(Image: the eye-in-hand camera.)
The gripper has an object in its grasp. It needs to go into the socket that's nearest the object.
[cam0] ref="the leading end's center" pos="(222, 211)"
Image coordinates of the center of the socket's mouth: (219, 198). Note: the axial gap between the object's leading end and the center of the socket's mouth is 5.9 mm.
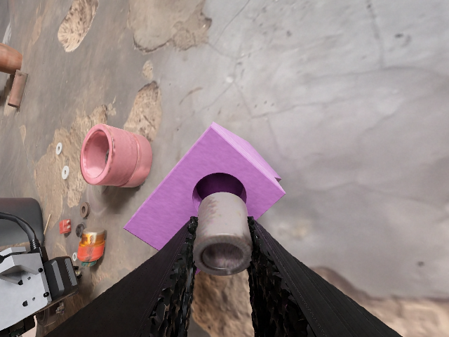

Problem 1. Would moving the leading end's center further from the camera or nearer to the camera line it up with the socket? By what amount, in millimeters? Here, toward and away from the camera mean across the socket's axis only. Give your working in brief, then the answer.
Leading end at (222, 211), socket at (219, 198)
Gap along the axis ≈ 5.9 mm
Pushed straight in, it lands at (222, 205)
Its miss has a component of 7.8 px further from the camera
Scale that way ≈ 1.5 px/mm
Offset = 7.8 / 1.5 = 5.2 mm
=> 5.2 mm nearer

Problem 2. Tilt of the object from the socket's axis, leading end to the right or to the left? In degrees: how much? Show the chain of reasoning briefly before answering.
Leading end at (222, 211)
20 mm back along its center line: (222, 239)
If it were straight, that would be at (222, 234)
The difference has a component of 0.0 px to the left
At about 2.13 px/mm, that's 0.0 / 2.13 = 0.0 mm
Its rear end leans asin(0.0 / 20) = 0° that way
=> 0°

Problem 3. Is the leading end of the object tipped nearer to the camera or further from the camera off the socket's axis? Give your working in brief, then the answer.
Leading end at (222, 211)
20 mm back along its center line: (222, 239)
If it were straight, that would be at (222, 234)
The difference has a component of 5.7 px further from the camera
At about 1.76 px/mm, that's 5.7 / 1.76 = 3.2 mm
Its rear end leans asin(3.2 / 20) = 9° that way, so its leading end points nearer to the camera
=> nearer
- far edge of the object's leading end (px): (222, 229)
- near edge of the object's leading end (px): (222, 191)
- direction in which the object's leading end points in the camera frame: [-0.01, -0.48, 0.88]
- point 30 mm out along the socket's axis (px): (218, 230)
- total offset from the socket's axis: 5.5 mm
